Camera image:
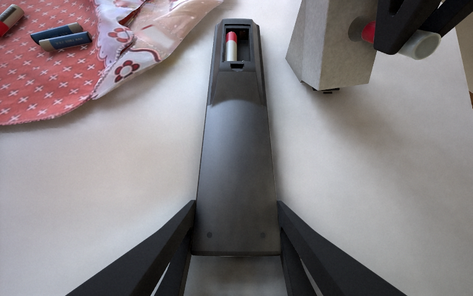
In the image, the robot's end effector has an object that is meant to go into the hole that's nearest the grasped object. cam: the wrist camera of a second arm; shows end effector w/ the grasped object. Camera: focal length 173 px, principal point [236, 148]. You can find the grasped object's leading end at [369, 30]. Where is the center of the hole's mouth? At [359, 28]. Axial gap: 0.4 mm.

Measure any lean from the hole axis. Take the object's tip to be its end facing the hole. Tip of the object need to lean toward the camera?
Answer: Yes
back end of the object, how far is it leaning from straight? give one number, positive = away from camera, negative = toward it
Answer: -1.5°
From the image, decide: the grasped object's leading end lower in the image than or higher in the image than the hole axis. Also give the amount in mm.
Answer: lower, 1.2 mm
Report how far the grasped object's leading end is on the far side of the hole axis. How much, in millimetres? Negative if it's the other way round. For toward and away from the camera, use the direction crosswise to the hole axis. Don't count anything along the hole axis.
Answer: 6.0
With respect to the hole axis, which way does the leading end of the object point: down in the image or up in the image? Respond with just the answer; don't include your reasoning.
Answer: up
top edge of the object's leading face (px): [373, 20]
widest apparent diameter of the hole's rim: 30 px
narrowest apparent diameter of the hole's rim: 20 px
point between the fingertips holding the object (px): [395, 52]
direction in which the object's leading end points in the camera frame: [0.01, -0.67, 0.75]
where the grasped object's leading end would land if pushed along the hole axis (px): [368, 30]
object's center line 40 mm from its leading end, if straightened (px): [430, 28]
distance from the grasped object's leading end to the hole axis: 6.1 mm
